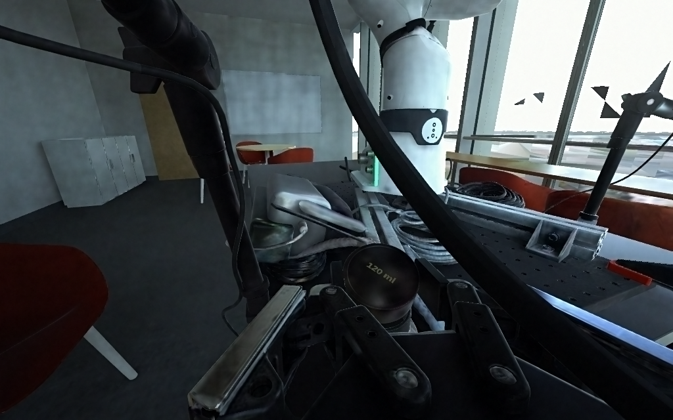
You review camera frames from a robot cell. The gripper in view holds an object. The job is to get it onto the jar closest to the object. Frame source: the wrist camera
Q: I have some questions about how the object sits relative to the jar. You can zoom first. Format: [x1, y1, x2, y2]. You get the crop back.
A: [310, 240, 440, 370]
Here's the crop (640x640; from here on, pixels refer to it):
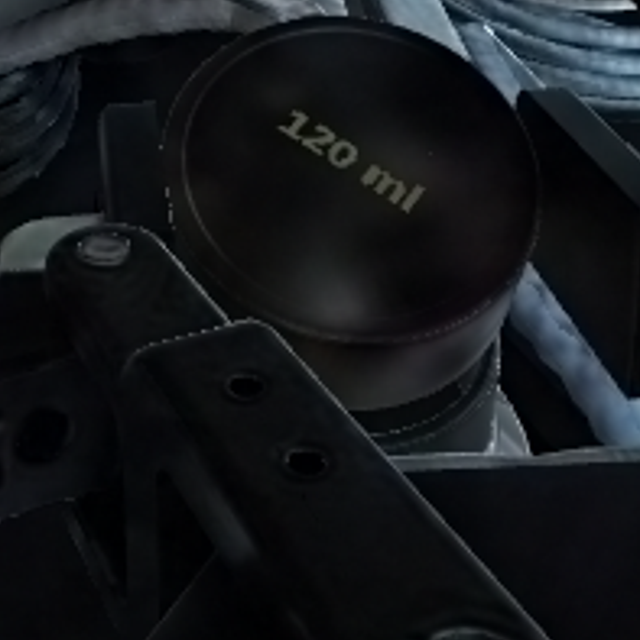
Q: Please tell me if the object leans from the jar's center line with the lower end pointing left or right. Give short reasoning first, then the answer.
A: Lower end at (334, 230)
10 mm back along its center line: (343, 188)
If it were straight, that would be at (338, 167)
The difference has a component of 6.9 px right
At about 7.78 px/mm, that's 6.9 / 7.78 = 0.9 mm
Its tail end leans asin(0.9 / 10) = 5° that way, so its lower end points left
Answer: left
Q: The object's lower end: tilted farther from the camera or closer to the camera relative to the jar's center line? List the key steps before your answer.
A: If it were straight, the object would be seen about 55° from end-on
It's seen about 33° from end-on
Its tail end leans 55 - 33 = 22° closer to the camera, so its lower end points farther from the camera
Answer: farther
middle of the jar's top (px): (331, 315)
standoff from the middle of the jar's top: 13.9 mm
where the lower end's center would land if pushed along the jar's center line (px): (329, 316)
